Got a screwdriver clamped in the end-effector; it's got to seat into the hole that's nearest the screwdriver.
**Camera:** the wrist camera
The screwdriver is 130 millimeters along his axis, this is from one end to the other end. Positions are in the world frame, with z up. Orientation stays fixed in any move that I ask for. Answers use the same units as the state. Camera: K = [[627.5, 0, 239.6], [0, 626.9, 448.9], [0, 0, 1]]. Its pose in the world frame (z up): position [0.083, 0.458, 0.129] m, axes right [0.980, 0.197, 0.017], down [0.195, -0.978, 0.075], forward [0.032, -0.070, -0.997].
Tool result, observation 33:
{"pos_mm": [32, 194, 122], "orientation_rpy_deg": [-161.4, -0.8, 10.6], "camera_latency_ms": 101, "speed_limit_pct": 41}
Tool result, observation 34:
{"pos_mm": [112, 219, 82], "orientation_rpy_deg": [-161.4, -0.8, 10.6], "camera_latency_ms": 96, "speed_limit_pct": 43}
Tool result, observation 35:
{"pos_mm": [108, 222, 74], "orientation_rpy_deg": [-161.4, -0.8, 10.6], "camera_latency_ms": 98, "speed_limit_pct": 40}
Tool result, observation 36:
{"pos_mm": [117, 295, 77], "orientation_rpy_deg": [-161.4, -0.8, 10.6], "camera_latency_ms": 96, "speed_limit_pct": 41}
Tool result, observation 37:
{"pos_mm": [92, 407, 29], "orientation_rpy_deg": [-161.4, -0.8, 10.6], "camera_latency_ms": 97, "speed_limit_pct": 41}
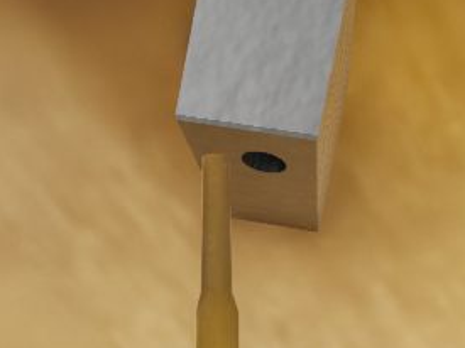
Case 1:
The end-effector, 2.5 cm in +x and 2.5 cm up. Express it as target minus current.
[25, 0, 25]

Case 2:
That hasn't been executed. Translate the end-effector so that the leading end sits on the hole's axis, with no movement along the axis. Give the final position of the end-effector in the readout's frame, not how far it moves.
[98, 407, 16]
